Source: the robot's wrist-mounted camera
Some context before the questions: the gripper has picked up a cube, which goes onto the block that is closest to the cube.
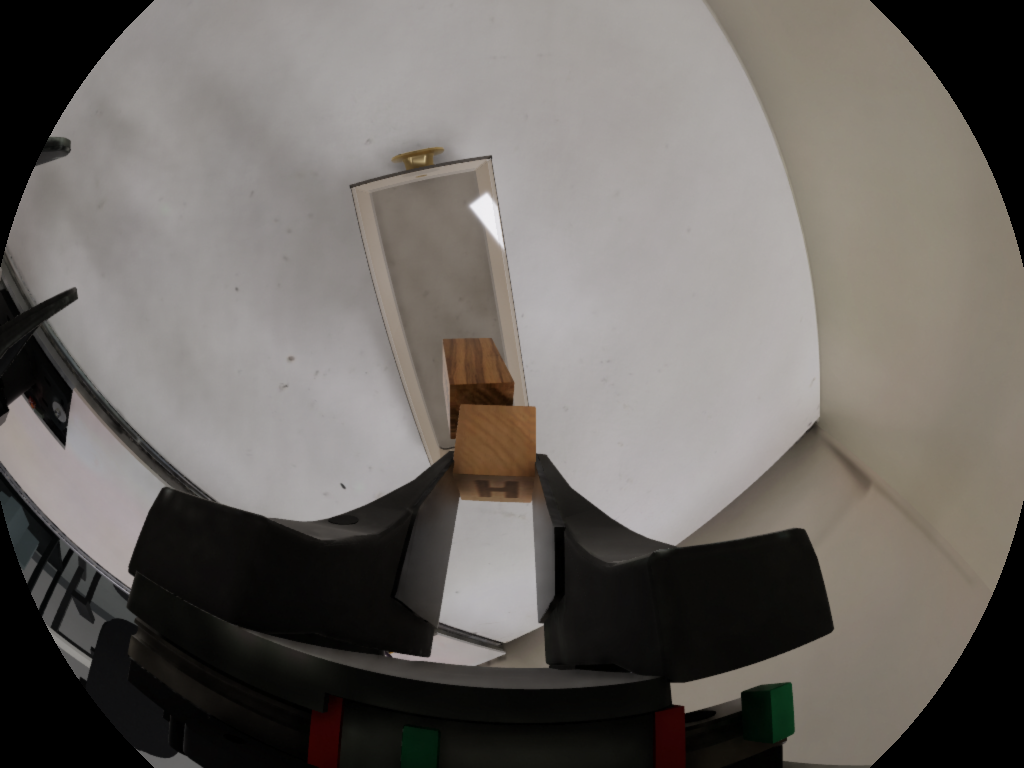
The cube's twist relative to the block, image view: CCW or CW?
CCW
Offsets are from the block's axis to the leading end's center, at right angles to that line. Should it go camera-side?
No.
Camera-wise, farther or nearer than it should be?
Nearer
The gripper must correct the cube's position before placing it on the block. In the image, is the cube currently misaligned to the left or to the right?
To the right
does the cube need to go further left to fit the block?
yes
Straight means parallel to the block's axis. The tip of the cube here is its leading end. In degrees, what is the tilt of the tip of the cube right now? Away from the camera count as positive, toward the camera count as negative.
-23°
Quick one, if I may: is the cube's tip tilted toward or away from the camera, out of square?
Toward
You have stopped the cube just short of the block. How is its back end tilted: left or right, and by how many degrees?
Left, 19°
